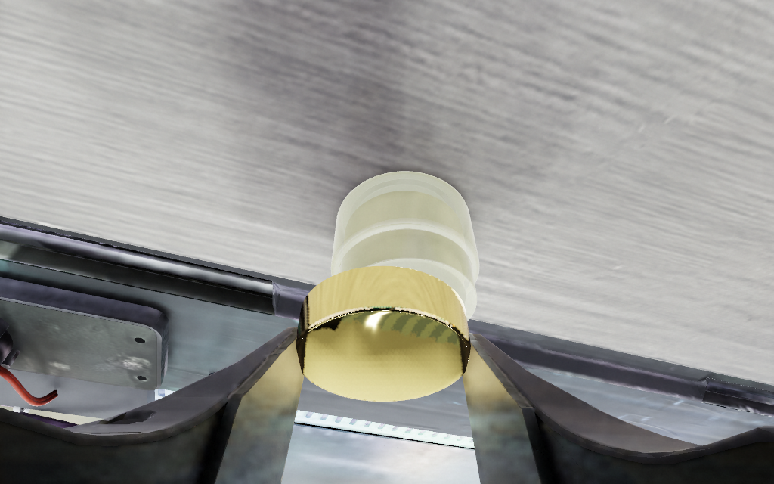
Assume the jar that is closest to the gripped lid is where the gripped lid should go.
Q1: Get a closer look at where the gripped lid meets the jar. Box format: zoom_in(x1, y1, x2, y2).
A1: zoom_in(250, 150, 560, 460)
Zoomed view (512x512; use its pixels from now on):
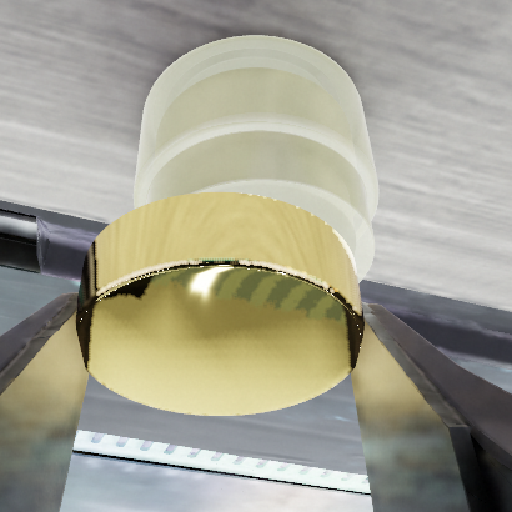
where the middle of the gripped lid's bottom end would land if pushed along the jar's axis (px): [219, 264]
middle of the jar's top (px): [257, 258]
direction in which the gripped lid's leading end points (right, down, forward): [0.00, -0.70, 0.71]
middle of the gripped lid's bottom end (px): [219, 282]
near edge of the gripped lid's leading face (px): [215, 191]
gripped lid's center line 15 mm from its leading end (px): [219, 348]

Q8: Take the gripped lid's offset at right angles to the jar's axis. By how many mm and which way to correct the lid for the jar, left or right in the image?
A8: 7.9 mm right

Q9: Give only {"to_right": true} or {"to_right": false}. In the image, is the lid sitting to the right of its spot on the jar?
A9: {"to_right": false}
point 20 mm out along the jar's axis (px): [261, 345]

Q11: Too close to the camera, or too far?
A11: Too far.

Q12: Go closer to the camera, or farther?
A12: Closer.
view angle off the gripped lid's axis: 55°
